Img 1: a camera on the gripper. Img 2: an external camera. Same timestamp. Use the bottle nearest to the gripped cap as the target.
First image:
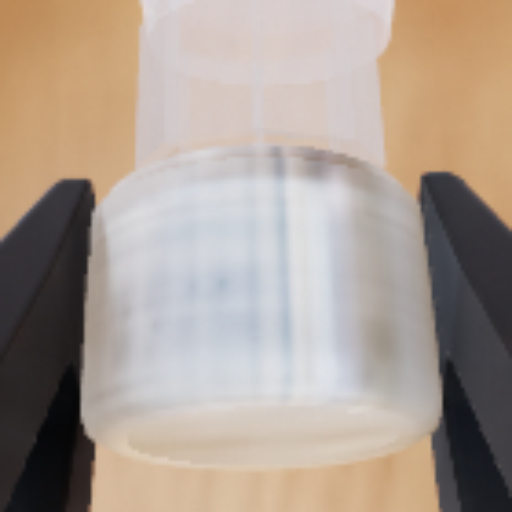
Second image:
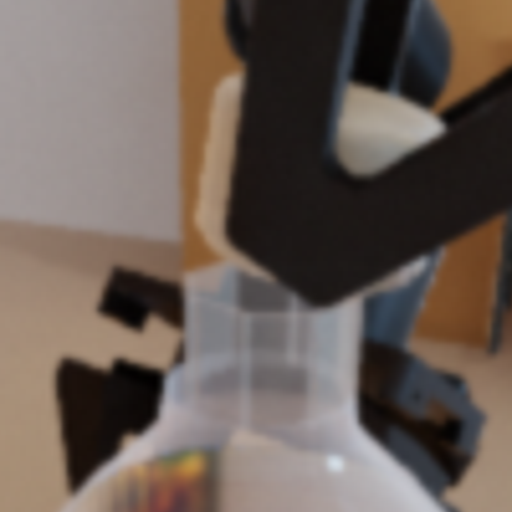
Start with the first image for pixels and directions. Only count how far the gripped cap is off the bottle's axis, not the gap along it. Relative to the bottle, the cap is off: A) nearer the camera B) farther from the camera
A
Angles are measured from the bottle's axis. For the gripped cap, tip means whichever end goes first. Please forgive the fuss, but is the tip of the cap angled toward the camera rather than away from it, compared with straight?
No
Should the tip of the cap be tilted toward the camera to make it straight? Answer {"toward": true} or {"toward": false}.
{"toward": true}
